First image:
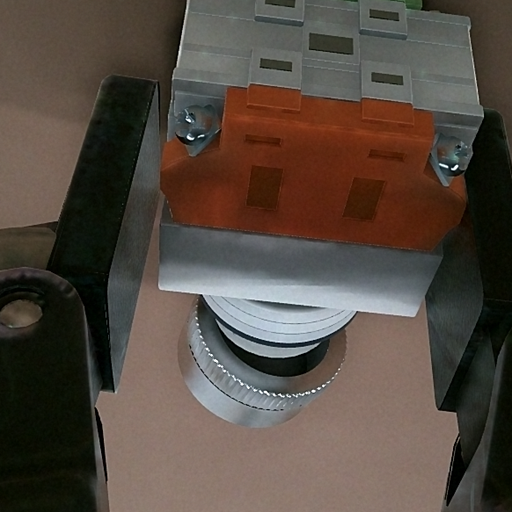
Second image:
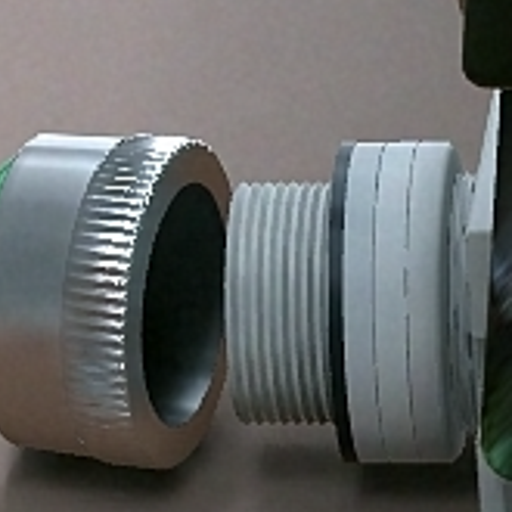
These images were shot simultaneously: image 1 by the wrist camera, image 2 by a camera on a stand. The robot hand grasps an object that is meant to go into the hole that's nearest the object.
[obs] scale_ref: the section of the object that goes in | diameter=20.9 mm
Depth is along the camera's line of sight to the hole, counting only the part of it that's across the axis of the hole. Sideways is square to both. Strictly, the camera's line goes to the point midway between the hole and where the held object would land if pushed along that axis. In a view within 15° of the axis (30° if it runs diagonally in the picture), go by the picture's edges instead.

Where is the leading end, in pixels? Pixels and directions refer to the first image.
(273,306)
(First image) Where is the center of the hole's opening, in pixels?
(274,322)
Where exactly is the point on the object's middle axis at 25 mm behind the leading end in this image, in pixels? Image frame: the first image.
(294,210)
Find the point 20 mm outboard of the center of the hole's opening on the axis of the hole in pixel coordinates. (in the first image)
(319,257)
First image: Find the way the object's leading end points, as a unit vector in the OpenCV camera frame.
[-0.11, 0.57, 0.81]
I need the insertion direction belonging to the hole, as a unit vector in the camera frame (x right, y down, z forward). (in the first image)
[-0.34, 0.54, 0.77]
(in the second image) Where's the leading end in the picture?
(239,303)
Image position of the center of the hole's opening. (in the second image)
(184,304)
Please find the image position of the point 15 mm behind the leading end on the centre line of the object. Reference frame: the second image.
(413,302)
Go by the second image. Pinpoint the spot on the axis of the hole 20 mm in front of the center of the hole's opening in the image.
(405,327)
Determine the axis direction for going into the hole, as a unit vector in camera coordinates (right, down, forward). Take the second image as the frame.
[-0.90, -0.07, 0.42]
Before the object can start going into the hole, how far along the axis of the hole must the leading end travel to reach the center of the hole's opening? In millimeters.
4 mm
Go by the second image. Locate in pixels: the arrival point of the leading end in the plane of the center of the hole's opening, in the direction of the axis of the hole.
(191,298)
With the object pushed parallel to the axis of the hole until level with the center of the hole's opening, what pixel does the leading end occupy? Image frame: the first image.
(264,319)
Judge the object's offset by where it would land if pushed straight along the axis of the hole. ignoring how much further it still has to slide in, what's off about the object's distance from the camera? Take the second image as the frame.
it's too far
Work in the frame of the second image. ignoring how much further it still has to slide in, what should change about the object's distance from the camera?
make it closer
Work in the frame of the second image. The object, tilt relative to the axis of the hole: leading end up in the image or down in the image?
Down
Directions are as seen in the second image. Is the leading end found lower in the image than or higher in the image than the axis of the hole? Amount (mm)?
1 mm higher
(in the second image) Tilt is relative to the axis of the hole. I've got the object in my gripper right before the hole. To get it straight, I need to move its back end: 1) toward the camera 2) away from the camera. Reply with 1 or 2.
1
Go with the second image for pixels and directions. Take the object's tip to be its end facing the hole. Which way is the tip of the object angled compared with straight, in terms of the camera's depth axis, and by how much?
Toward the camera, 12°
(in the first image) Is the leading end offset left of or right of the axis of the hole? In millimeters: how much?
2 mm left
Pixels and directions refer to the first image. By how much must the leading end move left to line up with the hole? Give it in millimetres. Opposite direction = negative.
-2
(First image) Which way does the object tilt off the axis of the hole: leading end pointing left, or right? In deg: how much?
12° right
